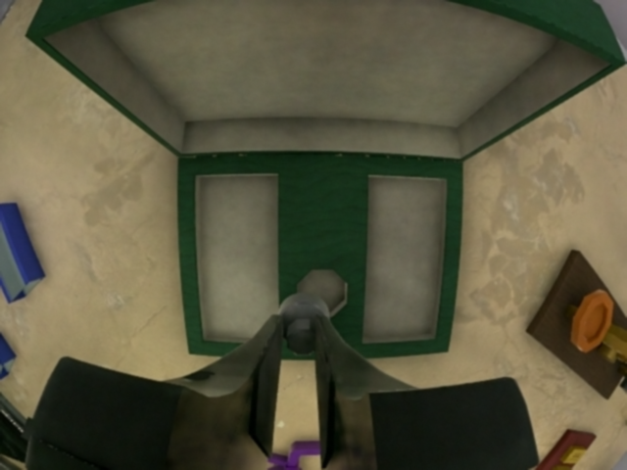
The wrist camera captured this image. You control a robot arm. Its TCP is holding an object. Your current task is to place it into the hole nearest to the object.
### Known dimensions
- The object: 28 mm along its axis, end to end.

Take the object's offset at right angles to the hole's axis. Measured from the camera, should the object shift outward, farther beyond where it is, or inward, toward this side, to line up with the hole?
Inward
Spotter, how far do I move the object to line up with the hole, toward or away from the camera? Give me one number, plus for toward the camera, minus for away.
+3.5 mm
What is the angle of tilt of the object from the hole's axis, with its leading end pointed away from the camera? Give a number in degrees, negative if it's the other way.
-7.2
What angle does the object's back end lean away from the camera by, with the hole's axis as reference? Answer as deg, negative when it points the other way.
7.2
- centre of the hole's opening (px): [322, 294]
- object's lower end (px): [303, 314]
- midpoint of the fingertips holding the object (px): [303, 311]
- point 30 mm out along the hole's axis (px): [325, 312]
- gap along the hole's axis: 21.2 mm
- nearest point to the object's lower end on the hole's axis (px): [324, 306]
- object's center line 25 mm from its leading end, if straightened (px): [303, 334]
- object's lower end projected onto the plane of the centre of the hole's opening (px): [304, 301]
